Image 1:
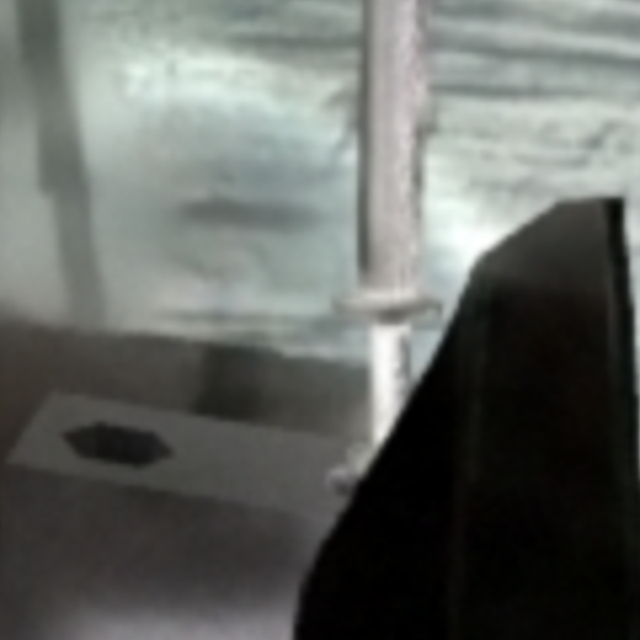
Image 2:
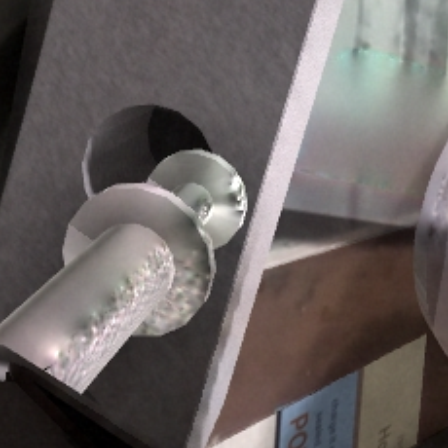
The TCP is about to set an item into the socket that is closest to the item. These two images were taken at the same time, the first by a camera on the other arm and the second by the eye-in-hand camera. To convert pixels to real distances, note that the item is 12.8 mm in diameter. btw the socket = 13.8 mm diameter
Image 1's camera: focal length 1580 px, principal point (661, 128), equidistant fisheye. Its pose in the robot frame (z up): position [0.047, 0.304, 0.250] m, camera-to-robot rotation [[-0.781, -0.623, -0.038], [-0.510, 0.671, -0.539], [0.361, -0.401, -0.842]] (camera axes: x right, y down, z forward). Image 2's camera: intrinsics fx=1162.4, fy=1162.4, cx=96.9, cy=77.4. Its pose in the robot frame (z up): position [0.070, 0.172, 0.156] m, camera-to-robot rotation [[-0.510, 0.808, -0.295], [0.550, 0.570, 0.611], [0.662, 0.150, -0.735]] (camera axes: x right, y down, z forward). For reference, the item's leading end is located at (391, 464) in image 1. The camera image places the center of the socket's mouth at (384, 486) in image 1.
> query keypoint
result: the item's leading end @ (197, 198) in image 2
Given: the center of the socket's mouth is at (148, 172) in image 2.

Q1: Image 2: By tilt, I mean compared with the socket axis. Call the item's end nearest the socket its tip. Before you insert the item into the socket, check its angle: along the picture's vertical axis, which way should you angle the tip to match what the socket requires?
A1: Down
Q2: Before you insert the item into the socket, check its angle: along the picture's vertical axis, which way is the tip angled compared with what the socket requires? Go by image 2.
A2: Up
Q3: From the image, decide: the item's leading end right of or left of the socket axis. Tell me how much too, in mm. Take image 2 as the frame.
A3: Right, 6.0 mm
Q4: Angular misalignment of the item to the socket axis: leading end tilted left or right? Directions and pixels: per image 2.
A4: Right
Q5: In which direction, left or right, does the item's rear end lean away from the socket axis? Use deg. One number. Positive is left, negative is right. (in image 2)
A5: 6
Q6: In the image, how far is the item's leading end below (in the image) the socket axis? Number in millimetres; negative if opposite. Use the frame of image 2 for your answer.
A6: 1.6
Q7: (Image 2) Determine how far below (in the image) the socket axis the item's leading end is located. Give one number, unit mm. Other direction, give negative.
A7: 1.6
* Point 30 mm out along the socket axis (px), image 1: (424, 236)
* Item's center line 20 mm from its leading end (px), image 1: (390, 287)
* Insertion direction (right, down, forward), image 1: [-0.19, 0.98, 0.11]
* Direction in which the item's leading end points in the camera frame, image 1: [-0.03, 1.00, 0.07]
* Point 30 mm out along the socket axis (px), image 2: (67, 228)
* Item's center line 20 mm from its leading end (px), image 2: (129, 267)
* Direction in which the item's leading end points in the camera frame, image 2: [0.35, -0.19, 0.92]
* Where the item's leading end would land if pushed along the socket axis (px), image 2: (205, 190)
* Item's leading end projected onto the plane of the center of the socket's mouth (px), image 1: (384, 506)
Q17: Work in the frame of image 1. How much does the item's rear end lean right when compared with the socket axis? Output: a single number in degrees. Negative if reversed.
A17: -9
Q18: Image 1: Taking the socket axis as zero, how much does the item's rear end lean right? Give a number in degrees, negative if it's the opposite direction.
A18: -9
